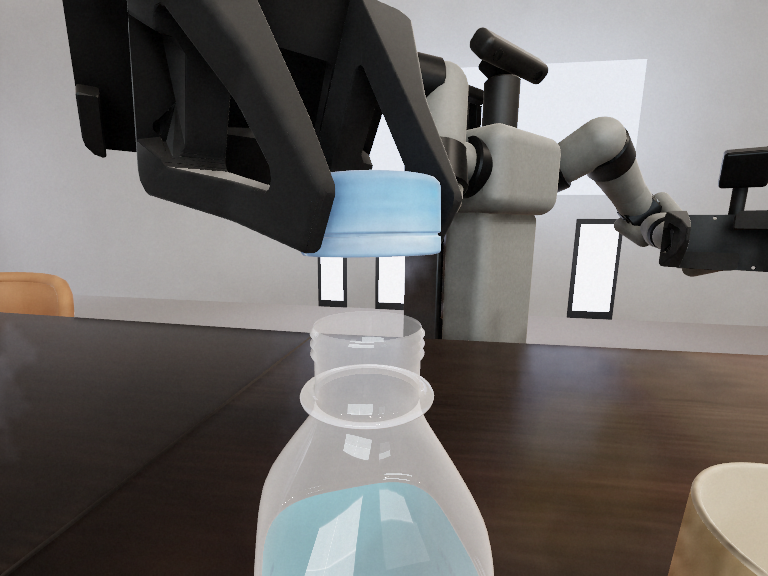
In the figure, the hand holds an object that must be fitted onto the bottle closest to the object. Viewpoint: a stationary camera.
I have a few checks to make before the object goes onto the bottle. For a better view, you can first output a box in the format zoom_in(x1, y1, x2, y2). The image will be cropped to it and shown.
zoom_in(250, 120, 500, 370)
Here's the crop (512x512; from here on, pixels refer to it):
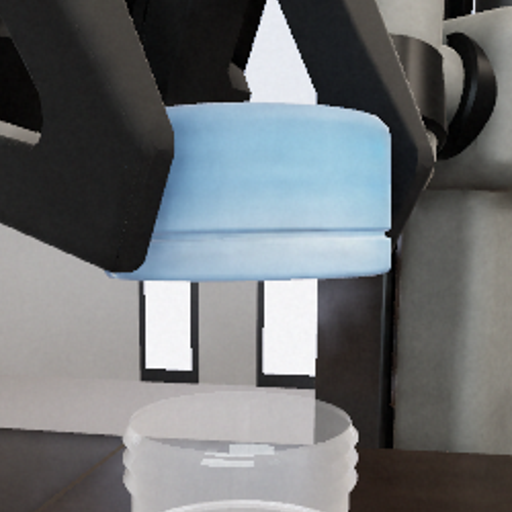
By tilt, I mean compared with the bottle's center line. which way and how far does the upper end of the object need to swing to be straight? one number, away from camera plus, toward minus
-2°
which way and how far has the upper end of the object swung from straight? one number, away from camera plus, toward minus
+2°
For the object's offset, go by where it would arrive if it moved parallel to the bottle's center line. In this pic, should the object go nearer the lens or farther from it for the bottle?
Farther
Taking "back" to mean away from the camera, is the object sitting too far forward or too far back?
too far forward
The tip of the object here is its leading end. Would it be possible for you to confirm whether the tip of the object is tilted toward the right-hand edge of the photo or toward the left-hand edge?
It is tilted toward the right-hand edge.
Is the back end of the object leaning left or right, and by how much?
Left, 2°
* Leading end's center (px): (248, 274)
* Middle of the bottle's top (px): (241, 422)
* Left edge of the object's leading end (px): (106, 276)
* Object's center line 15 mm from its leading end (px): (245, 132)
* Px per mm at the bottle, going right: 8.7
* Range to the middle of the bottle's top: 8.7 cm
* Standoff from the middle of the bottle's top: 17.3 mm
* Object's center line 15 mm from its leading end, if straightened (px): (249, 131)
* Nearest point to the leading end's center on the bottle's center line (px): (241, 272)
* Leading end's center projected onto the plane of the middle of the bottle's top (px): (247, 427)
